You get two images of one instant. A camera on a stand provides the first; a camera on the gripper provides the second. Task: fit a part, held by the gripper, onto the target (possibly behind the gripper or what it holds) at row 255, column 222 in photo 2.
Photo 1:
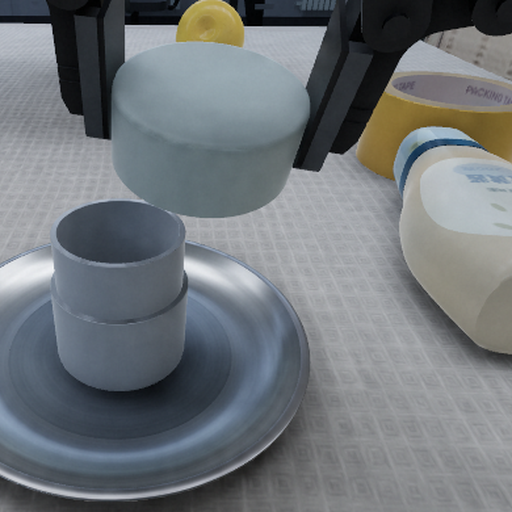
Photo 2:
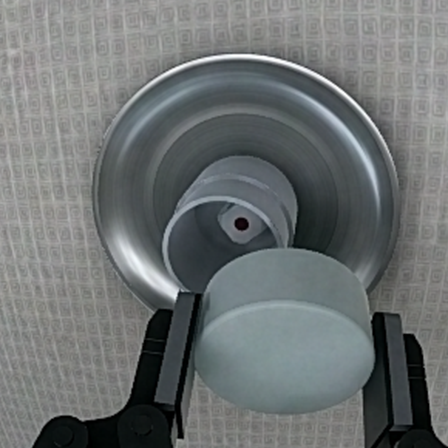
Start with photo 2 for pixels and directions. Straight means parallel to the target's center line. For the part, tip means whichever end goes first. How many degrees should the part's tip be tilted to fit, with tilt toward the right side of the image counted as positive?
7.2°
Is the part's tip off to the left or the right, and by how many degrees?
The left, 7.2°
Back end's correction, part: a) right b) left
b
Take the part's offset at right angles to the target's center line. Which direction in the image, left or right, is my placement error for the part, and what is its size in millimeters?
Right, 26 mm
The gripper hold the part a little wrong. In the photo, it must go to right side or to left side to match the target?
Left side
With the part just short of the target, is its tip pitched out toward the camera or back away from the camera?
Out toward the camera
